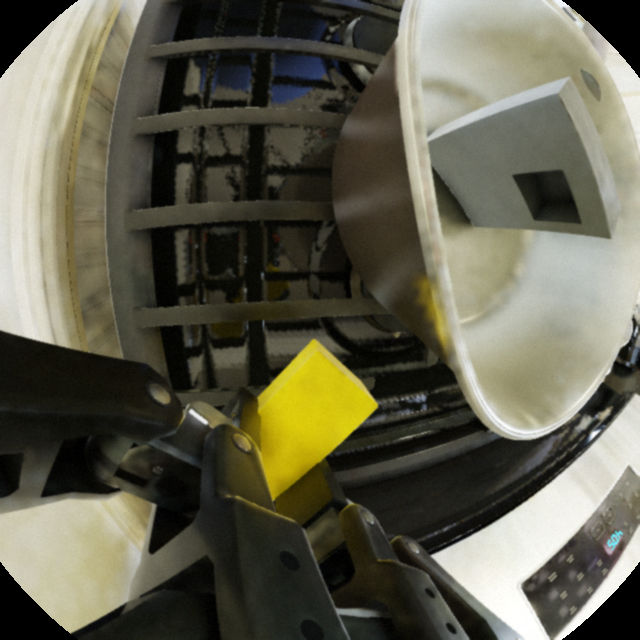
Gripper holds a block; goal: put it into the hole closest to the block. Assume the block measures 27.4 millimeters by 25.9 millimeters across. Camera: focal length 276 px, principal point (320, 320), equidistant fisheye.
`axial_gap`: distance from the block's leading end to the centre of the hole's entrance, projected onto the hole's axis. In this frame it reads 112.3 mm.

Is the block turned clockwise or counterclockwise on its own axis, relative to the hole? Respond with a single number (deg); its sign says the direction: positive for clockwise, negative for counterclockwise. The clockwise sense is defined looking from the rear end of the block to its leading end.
-15.7

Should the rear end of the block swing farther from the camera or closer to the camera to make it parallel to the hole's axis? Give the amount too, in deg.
3.0 degrees farther

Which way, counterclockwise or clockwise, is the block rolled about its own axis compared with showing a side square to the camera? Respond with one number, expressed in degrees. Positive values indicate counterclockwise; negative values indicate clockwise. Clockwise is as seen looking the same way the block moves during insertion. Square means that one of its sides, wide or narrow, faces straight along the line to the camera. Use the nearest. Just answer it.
-15.5

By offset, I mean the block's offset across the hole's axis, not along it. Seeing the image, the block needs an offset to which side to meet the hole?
The right

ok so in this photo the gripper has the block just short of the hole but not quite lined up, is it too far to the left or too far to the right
too far to the left

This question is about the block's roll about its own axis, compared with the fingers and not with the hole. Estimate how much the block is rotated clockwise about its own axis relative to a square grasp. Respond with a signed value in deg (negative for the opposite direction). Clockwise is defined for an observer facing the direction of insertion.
-7.3

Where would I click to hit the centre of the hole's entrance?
(547, 197)

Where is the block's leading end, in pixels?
(343, 368)

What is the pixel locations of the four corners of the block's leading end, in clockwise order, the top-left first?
(314, 337), (361, 381), (379, 406), (317, 350)

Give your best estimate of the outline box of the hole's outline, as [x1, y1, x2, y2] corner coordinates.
[511, 169, 582, 224]

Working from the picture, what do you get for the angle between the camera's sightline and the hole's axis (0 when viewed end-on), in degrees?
43.6

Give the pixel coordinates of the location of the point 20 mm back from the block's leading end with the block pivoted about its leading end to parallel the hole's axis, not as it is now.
(303, 408)

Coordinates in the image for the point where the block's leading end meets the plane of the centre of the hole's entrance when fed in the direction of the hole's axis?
(515, 168)

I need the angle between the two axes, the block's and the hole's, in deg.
3.1
